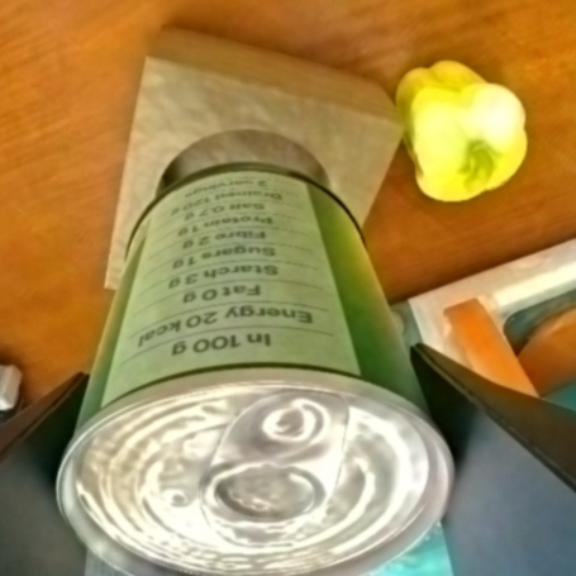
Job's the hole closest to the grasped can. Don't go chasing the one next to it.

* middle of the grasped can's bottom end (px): [246, 275]
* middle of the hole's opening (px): [244, 212]
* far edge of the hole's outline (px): [247, 282]
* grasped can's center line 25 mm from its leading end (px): [249, 330]
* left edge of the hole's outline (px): [154, 216]
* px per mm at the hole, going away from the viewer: 2.2
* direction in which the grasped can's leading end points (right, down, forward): [-0.02, -0.44, 0.90]
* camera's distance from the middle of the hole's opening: 21.5 cm
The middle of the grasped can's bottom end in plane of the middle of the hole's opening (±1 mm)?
no
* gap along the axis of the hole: 59.8 mm
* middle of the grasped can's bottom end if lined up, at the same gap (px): [249, 319]
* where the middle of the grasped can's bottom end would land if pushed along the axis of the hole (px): [242, 173]
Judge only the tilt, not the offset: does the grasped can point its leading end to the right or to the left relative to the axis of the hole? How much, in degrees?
0 deg
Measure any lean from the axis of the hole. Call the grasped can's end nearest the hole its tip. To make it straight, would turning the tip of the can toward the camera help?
Yes
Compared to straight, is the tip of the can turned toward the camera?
No
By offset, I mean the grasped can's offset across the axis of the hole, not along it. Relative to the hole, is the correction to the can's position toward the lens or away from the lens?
Away from the lens
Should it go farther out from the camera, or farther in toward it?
Farther out from the camera, 17.0 mm.
